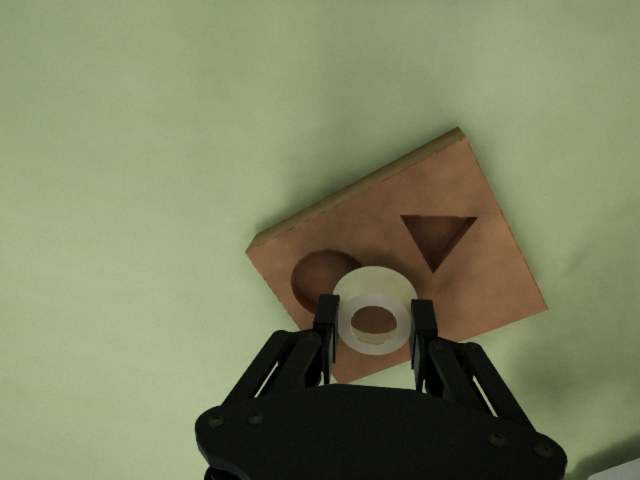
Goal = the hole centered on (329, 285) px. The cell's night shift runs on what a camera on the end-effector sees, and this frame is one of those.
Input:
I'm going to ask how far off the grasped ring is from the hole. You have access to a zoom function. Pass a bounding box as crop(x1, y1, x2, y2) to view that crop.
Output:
crop(230, 70, 540, 380)
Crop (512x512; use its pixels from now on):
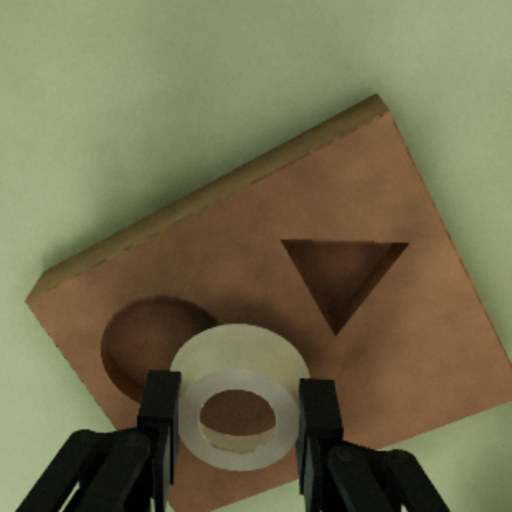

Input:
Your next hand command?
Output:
Move the grasped ring 20.6 mm to the left and 6.4 mm further from the camera. Then push it straight in.
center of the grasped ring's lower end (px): [238, 385]
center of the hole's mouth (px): [164, 355]
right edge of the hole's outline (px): [230, 364]
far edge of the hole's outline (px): [158, 408]
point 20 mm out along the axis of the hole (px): [155, 394]
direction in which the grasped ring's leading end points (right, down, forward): [0.13, -0.43, 0.90]
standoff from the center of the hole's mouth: 19.7 mm
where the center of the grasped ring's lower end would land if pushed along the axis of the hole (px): [240, 346]
